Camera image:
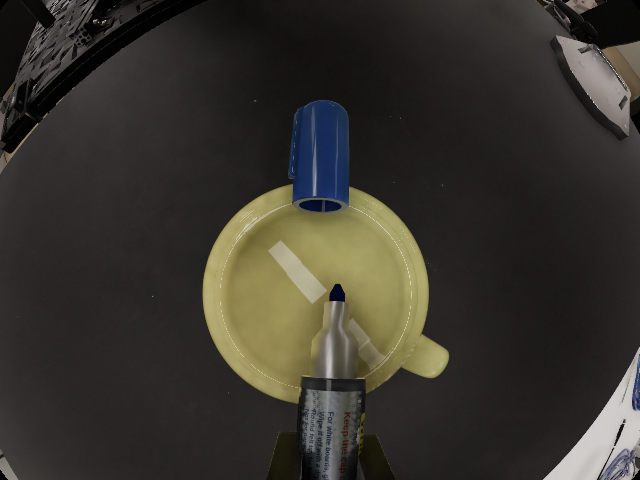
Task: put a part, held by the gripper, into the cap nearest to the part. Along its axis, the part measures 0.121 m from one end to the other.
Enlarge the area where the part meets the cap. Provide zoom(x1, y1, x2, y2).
zoom(260, 160, 470, 370)
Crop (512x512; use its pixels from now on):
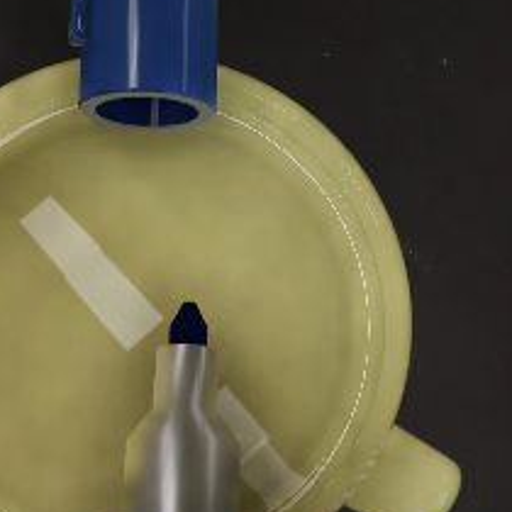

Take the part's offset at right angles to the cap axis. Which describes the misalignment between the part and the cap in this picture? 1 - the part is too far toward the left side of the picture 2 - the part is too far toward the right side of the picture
2

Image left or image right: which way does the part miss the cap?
Image right

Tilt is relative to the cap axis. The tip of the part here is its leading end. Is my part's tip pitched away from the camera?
Yes.

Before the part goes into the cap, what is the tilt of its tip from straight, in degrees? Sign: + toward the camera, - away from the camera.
-18°
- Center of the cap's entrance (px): [147, 112]
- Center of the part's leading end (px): [189, 301]
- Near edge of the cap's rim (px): [145, 96]
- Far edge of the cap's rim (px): [148, 126]
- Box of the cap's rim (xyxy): [95, 96, 199, 126]
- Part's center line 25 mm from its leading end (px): [180, 509]
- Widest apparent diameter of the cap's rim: 104 px
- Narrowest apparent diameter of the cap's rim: 29 px
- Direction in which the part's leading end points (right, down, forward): [0.06, -0.89, 0.45]
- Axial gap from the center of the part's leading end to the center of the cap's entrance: 2.34 cm
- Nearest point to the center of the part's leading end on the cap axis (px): [139, 299]
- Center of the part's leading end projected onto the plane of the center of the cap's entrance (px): [194, 114]
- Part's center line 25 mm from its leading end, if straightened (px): [181, 500]
